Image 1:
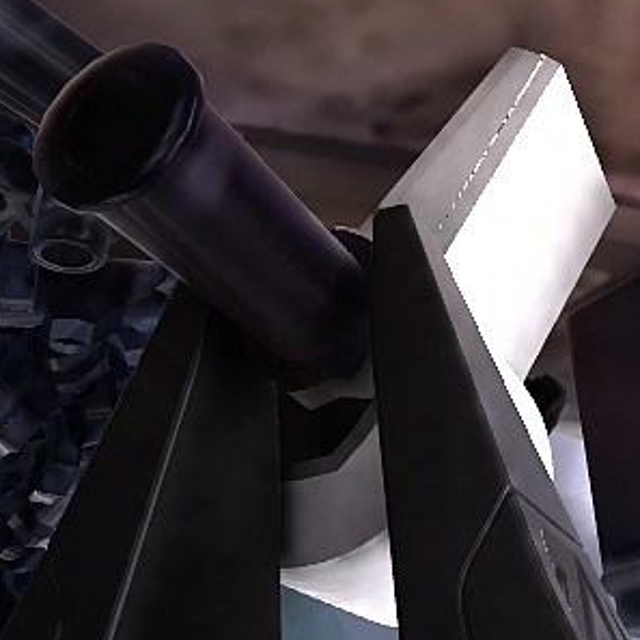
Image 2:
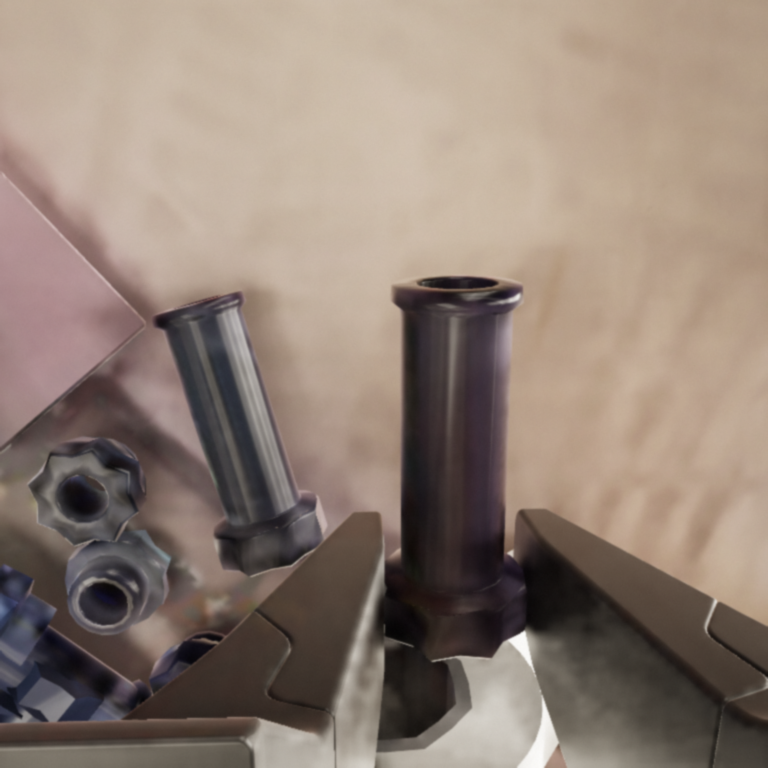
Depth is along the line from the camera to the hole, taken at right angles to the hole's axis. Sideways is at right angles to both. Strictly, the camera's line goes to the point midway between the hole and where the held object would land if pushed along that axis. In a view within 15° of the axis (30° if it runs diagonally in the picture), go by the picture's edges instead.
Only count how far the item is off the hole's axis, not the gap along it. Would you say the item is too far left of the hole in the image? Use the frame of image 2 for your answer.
No

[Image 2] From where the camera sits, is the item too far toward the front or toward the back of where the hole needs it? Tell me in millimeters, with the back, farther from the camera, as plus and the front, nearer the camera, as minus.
+2 mm

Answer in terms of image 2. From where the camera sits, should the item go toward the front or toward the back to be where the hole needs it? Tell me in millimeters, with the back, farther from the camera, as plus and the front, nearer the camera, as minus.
-2 mm

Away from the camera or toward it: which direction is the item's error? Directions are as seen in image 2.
Away from the camera.
